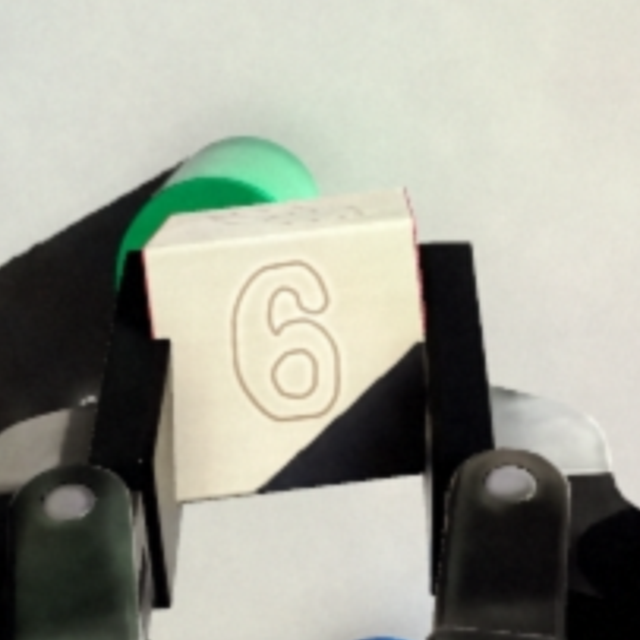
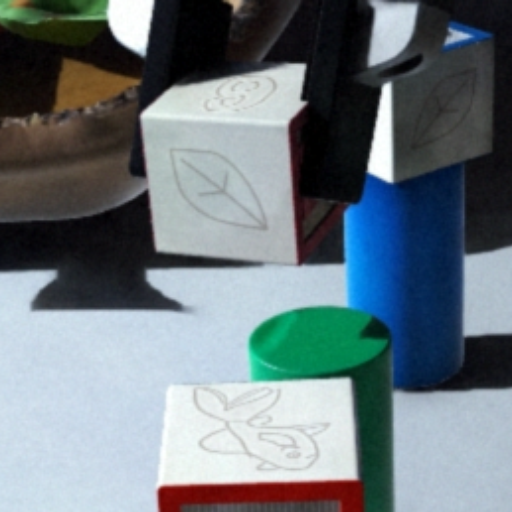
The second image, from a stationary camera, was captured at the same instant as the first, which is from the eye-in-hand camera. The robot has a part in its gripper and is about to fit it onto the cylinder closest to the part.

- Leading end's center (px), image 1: (300, 312)
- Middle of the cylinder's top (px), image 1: (211, 278)
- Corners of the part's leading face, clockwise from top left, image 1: (168, 214), (405, 186), (430, 408), (197, 436)
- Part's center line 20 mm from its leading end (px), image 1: (295, 345)
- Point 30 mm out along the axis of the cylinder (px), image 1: (188, 327)
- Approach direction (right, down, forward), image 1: [-0.04, -0.14, 0.99]
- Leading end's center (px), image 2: (254, 228)
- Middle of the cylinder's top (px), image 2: (319, 337)
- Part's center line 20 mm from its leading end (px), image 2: (247, 136)
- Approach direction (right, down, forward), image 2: [0.14, 0.86, 0.48]
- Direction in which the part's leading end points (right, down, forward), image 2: [0.17, 0.85, 0.49]
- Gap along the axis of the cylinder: 22 mm
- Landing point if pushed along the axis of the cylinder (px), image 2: (259, 325)
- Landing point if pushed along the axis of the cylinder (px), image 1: (307, 277)
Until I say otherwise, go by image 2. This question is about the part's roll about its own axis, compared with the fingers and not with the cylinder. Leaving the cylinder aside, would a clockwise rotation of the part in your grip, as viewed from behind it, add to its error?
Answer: No
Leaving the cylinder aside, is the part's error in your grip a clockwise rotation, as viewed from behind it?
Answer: No
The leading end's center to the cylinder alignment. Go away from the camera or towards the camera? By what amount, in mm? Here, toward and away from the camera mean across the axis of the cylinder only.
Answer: 6 mm towards
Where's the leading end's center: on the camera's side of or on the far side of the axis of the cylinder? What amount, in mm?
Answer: 6 mm to the far side
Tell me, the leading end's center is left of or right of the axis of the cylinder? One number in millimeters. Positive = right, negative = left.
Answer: -12
